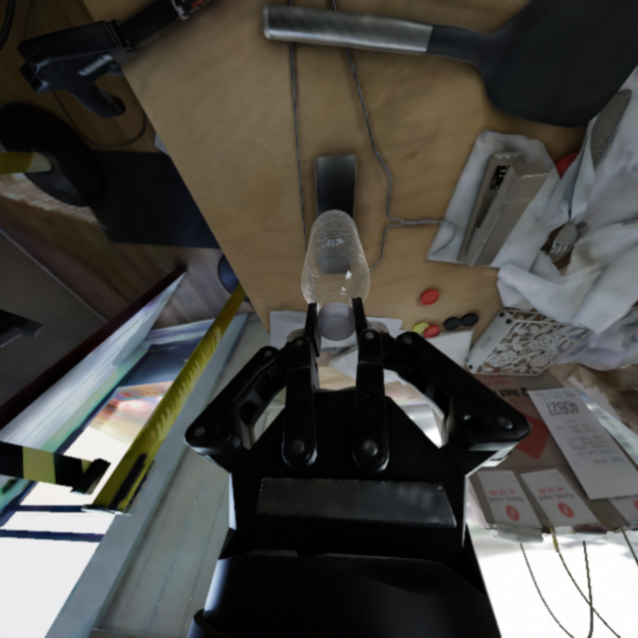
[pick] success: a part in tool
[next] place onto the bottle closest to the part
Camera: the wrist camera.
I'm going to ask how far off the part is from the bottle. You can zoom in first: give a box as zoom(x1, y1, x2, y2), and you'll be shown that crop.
zoom(280, 270, 380, 370)
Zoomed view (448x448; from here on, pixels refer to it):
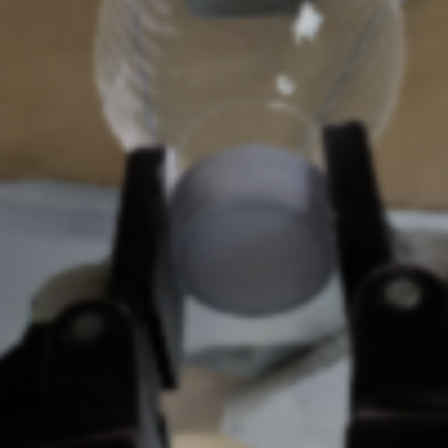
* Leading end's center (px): (252, 213)
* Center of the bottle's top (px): (250, 169)
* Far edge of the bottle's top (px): (252, 230)
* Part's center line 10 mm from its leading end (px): (253, 254)
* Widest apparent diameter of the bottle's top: 159 px
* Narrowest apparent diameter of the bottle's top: 127 px
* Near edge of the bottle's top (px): (248, 100)
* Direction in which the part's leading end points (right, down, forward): [0.05, -0.65, 0.76]
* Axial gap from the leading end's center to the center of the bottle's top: 10 mm
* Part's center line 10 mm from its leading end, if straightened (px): (253, 253)
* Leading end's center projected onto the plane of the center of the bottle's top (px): (251, 176)
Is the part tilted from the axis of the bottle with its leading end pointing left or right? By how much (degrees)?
0°
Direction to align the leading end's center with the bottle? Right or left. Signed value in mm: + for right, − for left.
0
